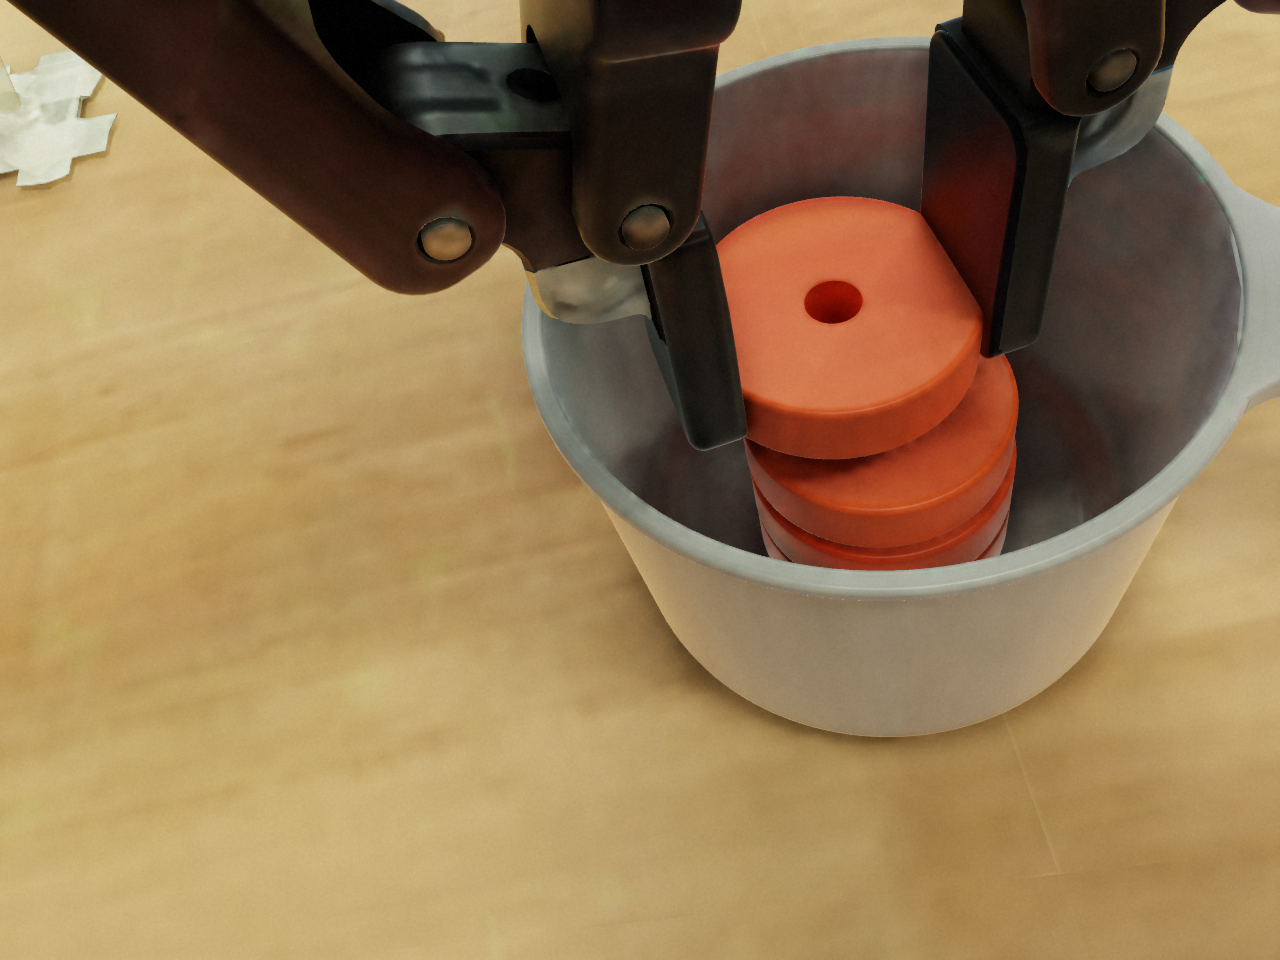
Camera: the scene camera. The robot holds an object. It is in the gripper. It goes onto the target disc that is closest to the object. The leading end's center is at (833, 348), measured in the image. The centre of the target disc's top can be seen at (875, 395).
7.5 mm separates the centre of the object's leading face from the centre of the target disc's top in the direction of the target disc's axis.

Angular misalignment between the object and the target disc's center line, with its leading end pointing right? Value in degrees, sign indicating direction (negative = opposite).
-1

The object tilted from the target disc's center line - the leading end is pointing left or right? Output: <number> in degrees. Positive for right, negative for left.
-1

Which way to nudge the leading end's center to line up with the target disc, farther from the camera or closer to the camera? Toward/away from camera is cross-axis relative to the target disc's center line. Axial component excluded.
closer

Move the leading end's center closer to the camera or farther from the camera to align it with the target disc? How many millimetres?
2.5 mm closer

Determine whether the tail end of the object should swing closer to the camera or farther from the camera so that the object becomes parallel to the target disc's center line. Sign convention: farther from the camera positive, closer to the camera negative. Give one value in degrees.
-1

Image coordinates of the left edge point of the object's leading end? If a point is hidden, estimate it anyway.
(693, 354)

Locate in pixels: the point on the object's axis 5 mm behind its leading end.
(833, 323)

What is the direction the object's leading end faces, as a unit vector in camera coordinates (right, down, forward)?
[0.15, 0.56, 0.81]

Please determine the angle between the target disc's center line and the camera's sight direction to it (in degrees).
37

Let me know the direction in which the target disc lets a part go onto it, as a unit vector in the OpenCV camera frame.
[0.17, 0.54, 0.82]

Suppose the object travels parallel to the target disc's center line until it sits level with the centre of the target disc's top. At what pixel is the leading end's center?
(835, 382)
